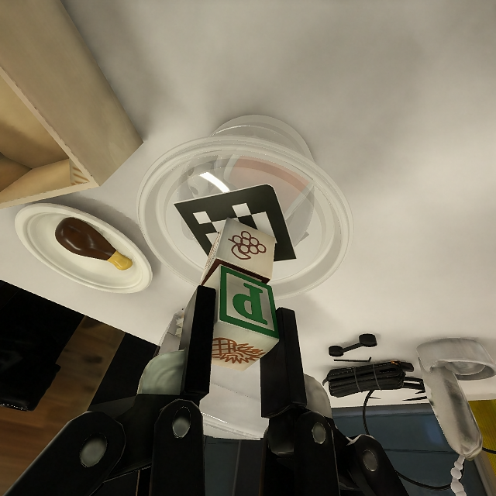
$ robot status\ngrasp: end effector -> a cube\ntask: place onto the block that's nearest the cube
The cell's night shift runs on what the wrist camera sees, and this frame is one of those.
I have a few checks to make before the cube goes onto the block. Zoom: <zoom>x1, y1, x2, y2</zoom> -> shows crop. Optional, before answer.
<zoom>140, 190, 300, 350</zoom>
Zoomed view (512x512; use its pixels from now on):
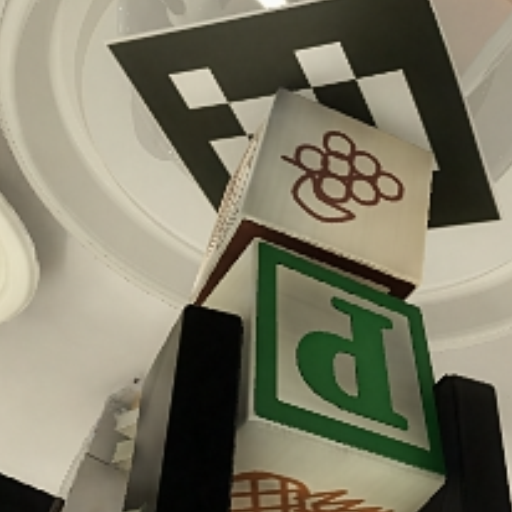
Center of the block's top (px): (297,299)
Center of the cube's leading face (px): (291,330)
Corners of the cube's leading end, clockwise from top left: (255,234), (424,306), (319,407), (161,354)
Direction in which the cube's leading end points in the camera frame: [-0.07, -0.63, 0.77]
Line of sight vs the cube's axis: 49°
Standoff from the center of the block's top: 5.6 mm
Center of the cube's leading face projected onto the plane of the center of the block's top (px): (297,300)

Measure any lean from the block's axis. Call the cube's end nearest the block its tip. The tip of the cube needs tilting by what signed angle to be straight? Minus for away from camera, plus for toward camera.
+10°

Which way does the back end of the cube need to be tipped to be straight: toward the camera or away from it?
The back end needs to be tipped away from the camera.

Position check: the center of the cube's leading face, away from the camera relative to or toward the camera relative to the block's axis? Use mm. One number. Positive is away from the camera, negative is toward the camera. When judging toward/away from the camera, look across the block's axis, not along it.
+0.3

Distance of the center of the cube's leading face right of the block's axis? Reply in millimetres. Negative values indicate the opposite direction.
+0.1

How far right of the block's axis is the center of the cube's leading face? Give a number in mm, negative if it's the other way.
+0.1

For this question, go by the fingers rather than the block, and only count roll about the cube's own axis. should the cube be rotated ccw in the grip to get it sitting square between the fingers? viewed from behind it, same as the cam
yes

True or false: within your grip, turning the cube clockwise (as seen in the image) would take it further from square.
True

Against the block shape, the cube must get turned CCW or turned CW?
CCW

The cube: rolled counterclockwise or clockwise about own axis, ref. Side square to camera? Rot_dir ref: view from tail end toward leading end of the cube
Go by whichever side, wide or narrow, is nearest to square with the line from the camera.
Clockwise

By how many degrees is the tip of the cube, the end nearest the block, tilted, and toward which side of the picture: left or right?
10° to the left

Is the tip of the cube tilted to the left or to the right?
The tip is tilted to the left.
